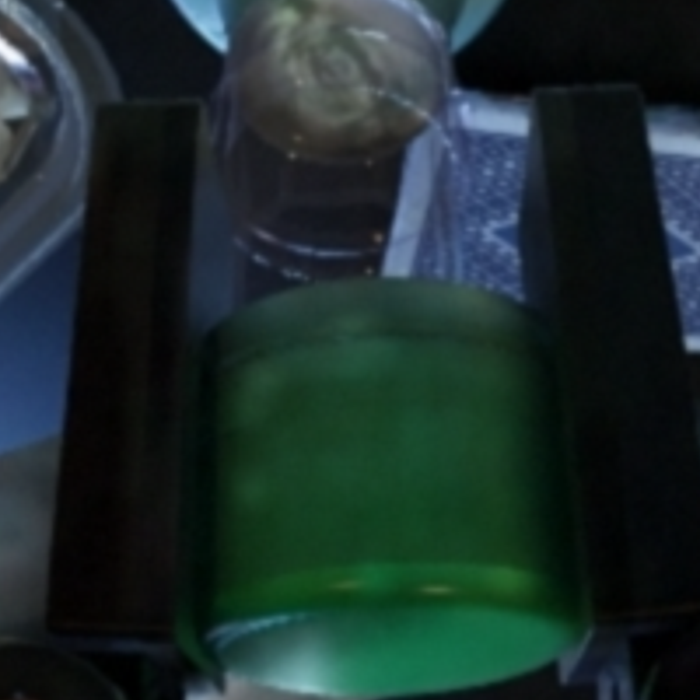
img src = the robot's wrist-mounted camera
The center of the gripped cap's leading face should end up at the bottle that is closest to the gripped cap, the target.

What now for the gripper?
Tilt the gripped cap's tail end 17 degrees to the near side, pivoting on its leading end. Move the gripped cap 2.8 mm left and 5.2 mm to the far side. Then push it straight on.

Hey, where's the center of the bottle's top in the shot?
[339, 285]

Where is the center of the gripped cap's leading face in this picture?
[379, 370]

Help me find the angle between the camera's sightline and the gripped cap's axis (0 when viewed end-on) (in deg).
62

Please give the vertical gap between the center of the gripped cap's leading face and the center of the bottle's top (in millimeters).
14.7

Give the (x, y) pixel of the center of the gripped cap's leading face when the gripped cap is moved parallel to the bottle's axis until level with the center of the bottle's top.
[374, 235]
